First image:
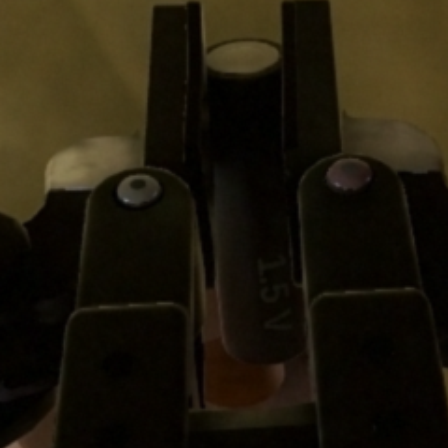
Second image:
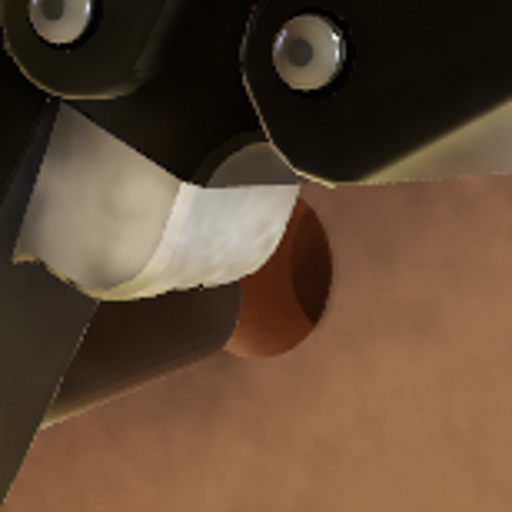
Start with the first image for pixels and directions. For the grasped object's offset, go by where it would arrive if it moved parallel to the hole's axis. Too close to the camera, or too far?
Too far.
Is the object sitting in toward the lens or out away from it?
out
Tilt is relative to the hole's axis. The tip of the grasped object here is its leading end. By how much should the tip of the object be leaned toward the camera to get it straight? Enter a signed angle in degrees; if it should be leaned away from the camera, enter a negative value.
-9°
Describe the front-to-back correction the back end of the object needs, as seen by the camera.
Leaning toward the camera
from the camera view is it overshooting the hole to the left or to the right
to the right
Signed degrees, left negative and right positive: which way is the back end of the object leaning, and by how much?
-6°
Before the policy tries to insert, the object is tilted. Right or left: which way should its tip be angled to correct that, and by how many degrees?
Left, 6 degrees
